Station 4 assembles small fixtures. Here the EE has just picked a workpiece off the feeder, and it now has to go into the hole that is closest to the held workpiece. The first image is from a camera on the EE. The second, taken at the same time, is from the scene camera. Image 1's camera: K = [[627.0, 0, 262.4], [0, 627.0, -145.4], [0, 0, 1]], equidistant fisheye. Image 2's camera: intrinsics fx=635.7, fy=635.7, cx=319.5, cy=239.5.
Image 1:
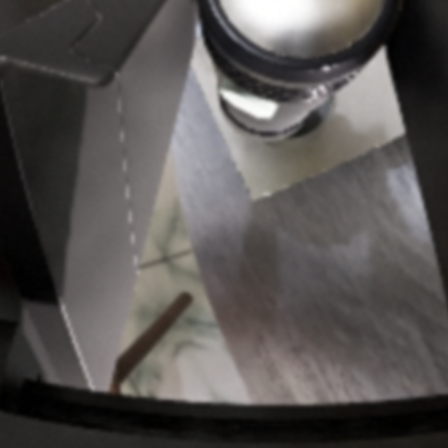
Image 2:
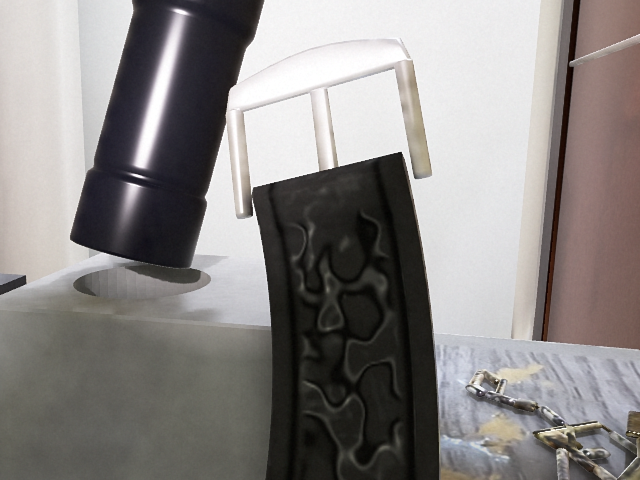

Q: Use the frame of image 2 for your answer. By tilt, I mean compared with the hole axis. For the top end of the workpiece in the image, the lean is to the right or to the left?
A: right
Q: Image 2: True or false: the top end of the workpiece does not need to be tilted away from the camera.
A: True
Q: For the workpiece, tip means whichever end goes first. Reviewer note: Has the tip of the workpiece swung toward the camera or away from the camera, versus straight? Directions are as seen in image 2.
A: The tip has swung 7° toward the camera.
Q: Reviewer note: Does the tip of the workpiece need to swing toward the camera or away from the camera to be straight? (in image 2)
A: The tip needs to swing 7° away from the camera.
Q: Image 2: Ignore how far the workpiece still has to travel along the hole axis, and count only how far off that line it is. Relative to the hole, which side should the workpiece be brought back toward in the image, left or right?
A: Right
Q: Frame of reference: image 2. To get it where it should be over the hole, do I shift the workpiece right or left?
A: right
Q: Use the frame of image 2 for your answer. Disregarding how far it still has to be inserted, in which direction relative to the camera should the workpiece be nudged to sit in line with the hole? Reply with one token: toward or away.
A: toward
